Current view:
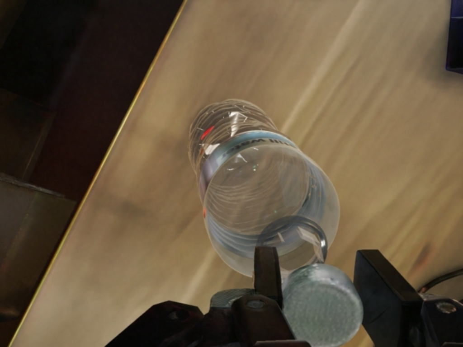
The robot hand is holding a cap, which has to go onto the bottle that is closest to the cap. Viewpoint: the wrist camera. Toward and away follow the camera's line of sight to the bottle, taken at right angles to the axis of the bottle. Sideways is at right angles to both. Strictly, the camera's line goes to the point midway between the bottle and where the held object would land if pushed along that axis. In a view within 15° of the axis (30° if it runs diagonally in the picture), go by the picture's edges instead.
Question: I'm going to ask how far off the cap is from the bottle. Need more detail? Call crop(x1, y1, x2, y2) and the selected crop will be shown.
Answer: crop(210, 157, 400, 347)
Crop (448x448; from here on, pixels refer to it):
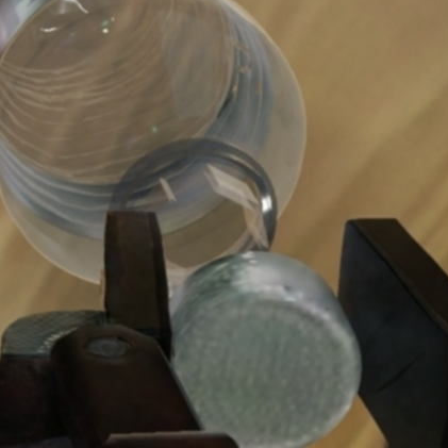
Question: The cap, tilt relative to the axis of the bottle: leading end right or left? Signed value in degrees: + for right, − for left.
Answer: 6
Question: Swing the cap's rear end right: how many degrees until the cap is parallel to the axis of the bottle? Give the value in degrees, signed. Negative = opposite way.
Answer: 6
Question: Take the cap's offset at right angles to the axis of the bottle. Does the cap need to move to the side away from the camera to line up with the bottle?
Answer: Yes
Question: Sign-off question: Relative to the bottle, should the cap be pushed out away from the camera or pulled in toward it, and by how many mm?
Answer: Out away from the camera, 3 mm
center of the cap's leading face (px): [251, 334]
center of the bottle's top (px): [206, 243]
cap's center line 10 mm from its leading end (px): [265, 378]
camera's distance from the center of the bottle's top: 19.9 cm
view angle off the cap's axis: 36°
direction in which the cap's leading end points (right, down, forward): [-0.03, -0.35, 0.94]
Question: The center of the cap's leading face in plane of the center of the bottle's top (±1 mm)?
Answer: no
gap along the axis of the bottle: 30 mm
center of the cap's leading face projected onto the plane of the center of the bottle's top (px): [197, 230]
